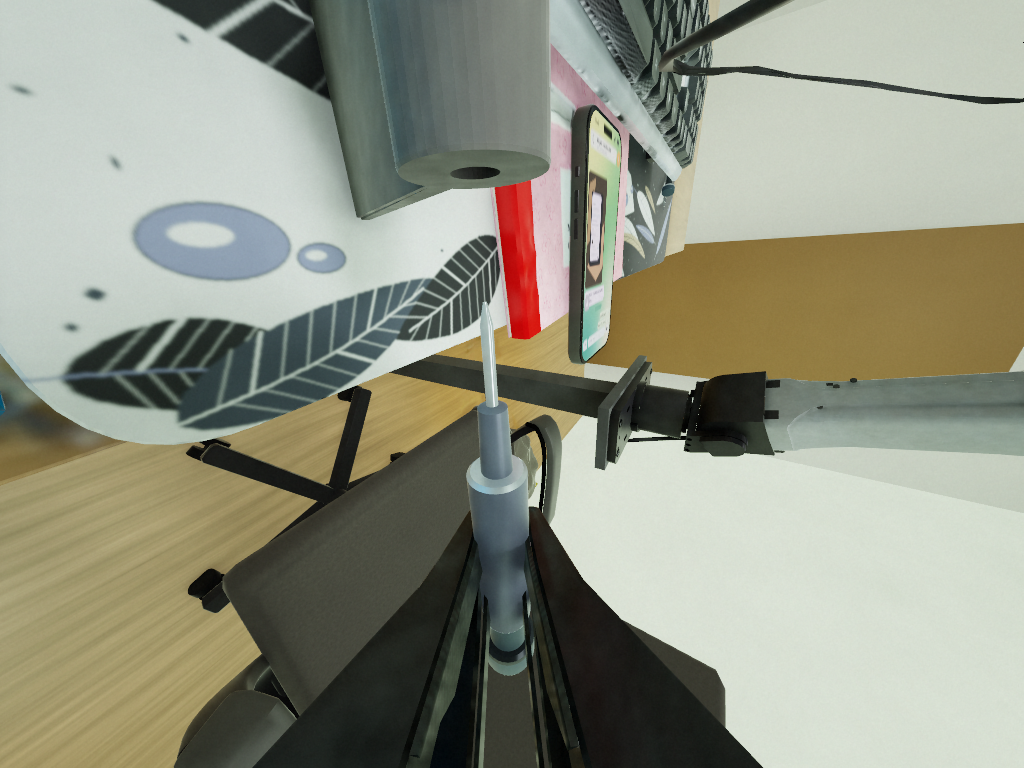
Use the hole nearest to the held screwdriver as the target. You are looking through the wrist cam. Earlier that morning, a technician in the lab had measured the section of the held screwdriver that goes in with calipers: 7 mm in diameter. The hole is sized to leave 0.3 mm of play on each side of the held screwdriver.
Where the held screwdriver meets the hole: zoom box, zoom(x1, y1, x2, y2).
zoom(260, 130, 660, 530)
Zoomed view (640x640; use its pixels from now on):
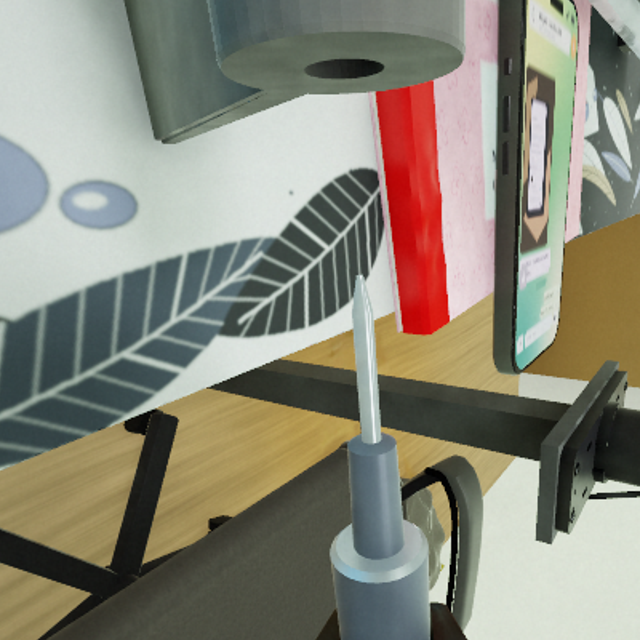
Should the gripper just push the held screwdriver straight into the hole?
Not yet. Move the held screwdriver 1.7 mm away from the camera. Then push it straight in.
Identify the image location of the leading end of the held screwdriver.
(359, 275)
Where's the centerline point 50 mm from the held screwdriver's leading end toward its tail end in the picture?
(384, 616)
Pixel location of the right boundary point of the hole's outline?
(384, 67)
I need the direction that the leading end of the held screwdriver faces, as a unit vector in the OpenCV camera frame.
[-0.04, -0.91, -0.41]
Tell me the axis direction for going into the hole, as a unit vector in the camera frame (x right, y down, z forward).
[-0.06, -0.92, -0.38]
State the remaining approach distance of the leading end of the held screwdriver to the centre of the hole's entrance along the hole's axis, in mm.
19.1 mm
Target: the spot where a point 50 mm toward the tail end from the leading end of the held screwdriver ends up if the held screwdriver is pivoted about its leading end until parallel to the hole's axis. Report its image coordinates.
(390, 624)
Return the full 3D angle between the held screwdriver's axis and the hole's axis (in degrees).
2.1°
